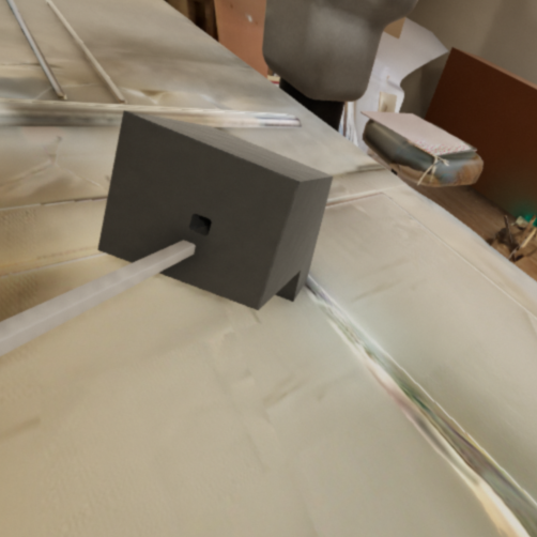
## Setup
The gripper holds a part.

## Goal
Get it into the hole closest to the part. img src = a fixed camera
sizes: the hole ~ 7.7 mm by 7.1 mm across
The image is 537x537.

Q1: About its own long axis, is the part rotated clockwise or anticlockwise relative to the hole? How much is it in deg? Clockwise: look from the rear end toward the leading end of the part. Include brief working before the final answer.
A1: Across its leading end, its midline runs from [180, 244] to [194, 250]
Matched to the hole, that would run from [180, 244] to [194, 250]
So it's rolled about 0°
So: 0°
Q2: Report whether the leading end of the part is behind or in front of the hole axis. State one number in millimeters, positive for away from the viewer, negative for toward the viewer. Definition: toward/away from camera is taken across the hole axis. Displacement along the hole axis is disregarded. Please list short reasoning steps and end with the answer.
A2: Leading end at [187, 247], hole at [200, 224]
Gap along the axis ≈ 3.1 mm
Pushed straight in, it lands at [193, 245]
Its miss has a component of 15.5 px away from the viewer
Scale that way ≈ 2.4 px/mm
Offset = 15.5 / 2.4 = 6.5 mm
So: 6.5
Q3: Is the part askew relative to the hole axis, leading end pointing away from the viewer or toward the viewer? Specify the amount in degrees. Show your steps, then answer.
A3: If it were straight, the part would be seen about 38° from end-on
It's seen about 41° from end-on
Its rear end leans 41 - 38 = 3° away from the viewer, so its leading end points toward the viewer
So: 3° toward
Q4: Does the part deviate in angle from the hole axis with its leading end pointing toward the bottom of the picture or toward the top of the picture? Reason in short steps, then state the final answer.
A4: Leading end at [187, 247]
50 mm back along its center line: [43, 317]
If it were straight, that would be at [42, 301]
The difference has a component of 16.2 px toward the bottom of the picture
At about 4.39 px/mm, that's 16.2 / 4.39 = 3.7 mm
Its rear end leans asin(3.7 / 50) = 4° that way, so its leading end points toward the top of the picture
So: Up
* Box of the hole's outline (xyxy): [188, 212, 212, 236]
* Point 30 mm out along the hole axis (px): [135, 243]
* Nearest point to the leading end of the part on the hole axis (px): [195, 226]
